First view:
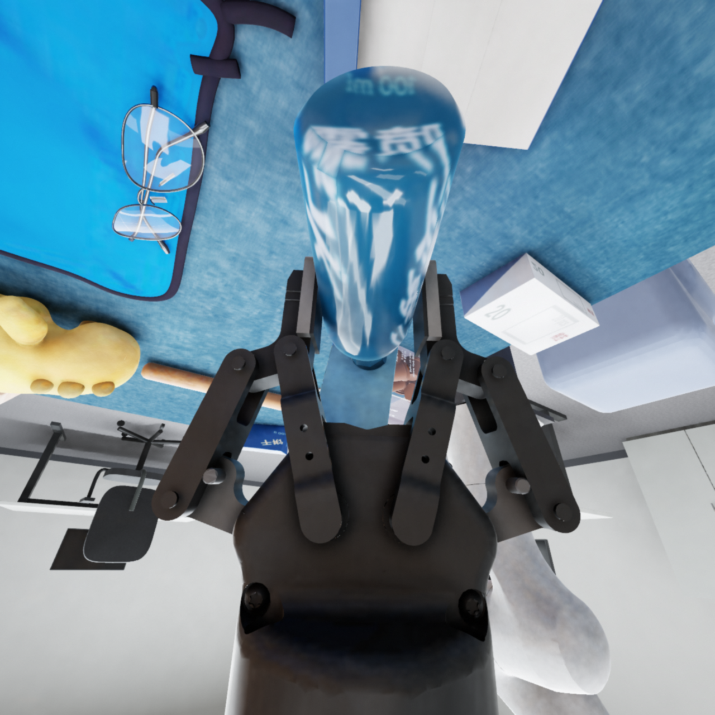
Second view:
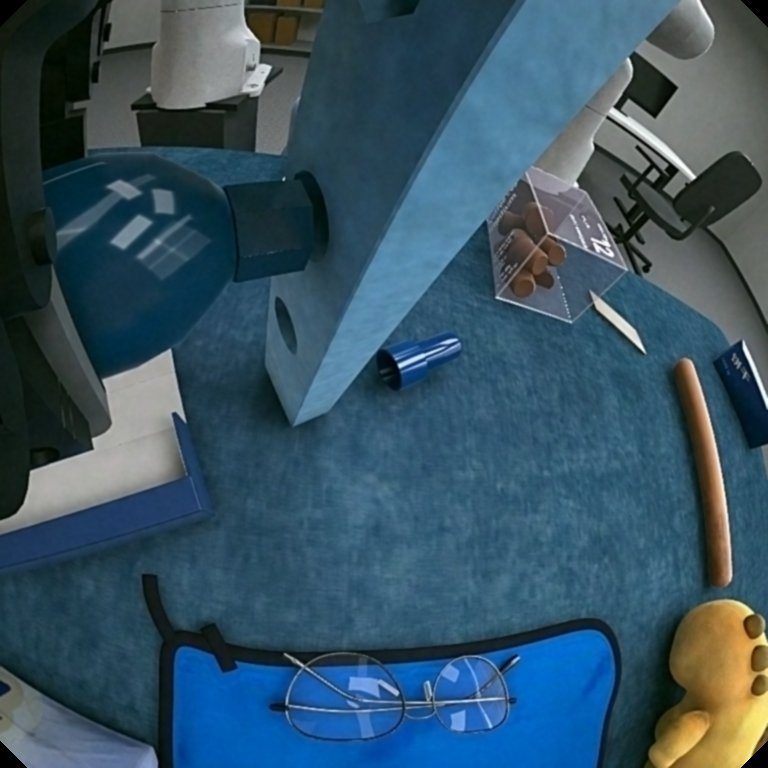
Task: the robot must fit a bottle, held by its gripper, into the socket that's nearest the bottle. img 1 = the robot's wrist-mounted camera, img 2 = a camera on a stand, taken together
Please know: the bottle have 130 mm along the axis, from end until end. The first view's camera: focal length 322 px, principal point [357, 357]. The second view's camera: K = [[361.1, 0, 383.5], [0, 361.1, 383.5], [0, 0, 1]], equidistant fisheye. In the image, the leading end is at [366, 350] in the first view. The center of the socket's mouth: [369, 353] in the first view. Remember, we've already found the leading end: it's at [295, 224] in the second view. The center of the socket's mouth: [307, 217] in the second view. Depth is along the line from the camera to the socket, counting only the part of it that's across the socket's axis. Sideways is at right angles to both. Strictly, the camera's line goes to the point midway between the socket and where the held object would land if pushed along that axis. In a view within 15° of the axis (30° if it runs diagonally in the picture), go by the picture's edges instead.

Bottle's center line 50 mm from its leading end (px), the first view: [369, 303]
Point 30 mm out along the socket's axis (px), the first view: [371, 323]
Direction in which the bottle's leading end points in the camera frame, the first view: [0.00, 0.41, 0.91]
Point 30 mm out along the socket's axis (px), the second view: [178, 250]
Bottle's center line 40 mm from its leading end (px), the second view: [112, 261]
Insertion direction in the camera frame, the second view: [0.84, -0.35, 0.41]
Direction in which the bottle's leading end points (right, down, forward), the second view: [0.81, -0.30, 0.51]
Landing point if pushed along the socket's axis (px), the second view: [311, 221]
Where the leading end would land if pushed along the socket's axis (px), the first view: [366, 354]

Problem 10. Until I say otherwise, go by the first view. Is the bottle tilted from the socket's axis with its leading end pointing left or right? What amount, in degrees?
Left, 1 deg

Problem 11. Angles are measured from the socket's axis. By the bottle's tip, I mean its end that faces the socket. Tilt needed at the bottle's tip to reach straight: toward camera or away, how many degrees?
Toward, 7°

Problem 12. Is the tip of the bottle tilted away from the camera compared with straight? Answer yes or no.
yes
